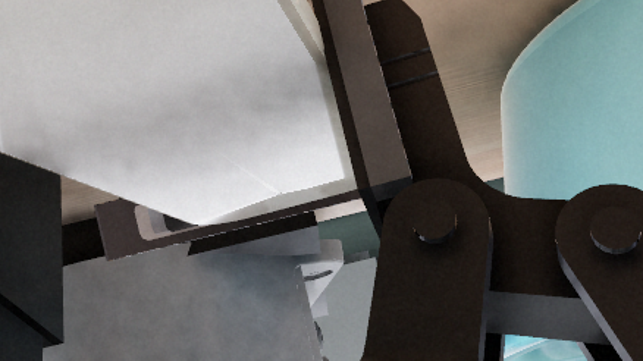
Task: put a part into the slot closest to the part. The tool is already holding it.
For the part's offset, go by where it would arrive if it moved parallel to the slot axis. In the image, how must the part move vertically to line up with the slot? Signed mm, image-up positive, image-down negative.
-1 mm

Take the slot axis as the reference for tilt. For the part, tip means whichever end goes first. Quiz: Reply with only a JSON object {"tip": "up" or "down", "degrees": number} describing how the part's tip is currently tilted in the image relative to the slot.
{"tip": "down", "degrees": 7}

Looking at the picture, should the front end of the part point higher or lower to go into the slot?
higher

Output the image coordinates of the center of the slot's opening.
(242, 197)

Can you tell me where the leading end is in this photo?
(294, 192)

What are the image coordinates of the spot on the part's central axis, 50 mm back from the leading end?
(249, 159)

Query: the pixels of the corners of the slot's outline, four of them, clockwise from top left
(146, 204), (333, 157), (341, 190), (154, 236)

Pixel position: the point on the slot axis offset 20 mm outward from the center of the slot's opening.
(237, 197)

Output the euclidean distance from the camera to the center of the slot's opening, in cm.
26.4 cm

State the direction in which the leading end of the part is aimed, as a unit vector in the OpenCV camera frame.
[0.29, 0.22, 0.93]

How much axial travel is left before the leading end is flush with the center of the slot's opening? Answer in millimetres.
Unclear from nearly end-on: about 8 to 35 mm. A side view would settle it.

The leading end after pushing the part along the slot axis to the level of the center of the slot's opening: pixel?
(295, 192)
